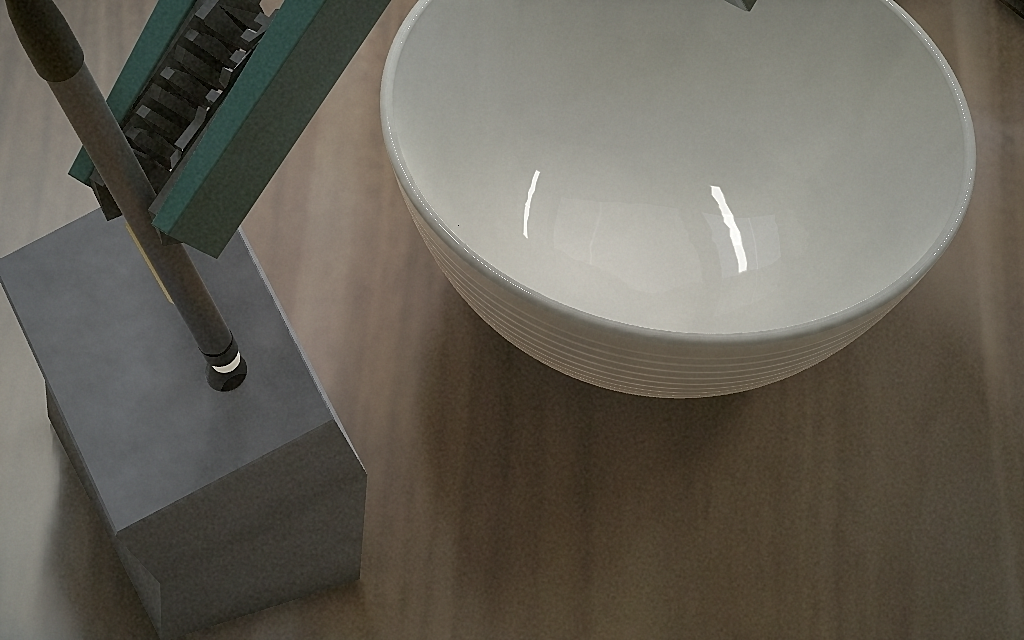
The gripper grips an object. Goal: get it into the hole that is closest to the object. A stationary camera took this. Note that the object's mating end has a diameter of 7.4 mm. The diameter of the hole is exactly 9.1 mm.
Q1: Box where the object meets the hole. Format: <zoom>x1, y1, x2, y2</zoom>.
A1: <zoom>150, 290, 280, 420</zoom>
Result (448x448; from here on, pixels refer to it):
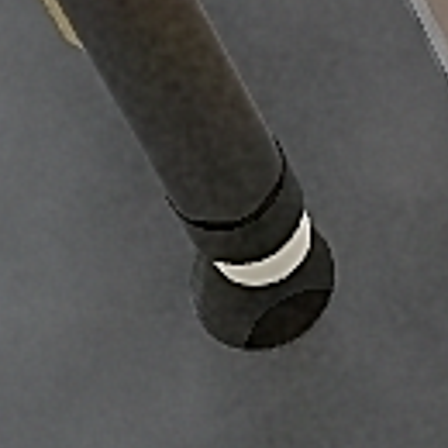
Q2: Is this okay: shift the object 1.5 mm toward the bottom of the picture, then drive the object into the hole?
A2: Not yet. Tilt the object's rear end 2° toward the bottom of the picture, pivoting on its leading end. Then make that move, and guide it straight in.
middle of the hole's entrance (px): (261, 280)
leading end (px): (263, 243)
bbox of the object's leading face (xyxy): [213, 196, 313, 290]
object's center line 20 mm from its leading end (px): (185, 103)
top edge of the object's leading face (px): (266, 196)
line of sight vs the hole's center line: 26°
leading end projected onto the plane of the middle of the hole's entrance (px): (272, 257)
